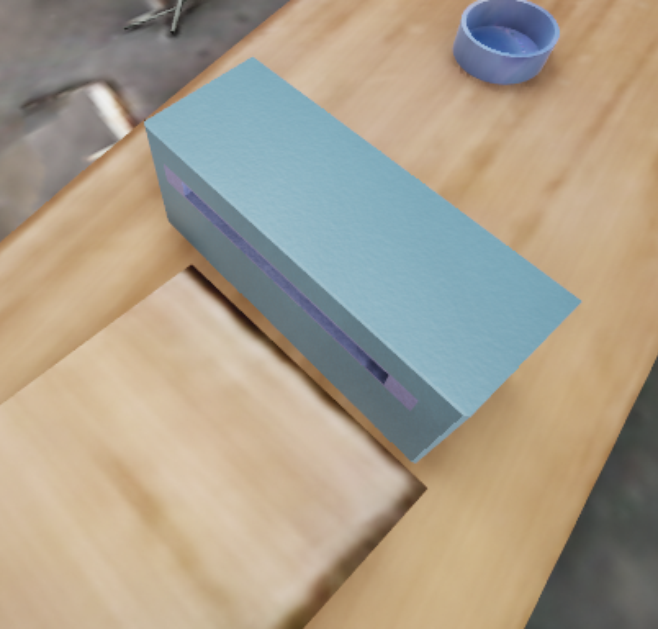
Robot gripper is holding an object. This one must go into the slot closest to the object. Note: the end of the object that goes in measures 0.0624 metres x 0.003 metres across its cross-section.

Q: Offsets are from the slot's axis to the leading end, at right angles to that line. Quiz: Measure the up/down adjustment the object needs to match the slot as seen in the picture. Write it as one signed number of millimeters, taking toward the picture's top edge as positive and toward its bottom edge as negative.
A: +16.8 mm

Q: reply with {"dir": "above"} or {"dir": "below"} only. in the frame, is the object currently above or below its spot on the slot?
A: {"dir": "below"}

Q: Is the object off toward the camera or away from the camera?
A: toward the camera

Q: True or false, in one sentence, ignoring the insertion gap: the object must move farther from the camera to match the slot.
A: True, it must move farther from the camera.

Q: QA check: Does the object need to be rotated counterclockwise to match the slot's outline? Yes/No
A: No
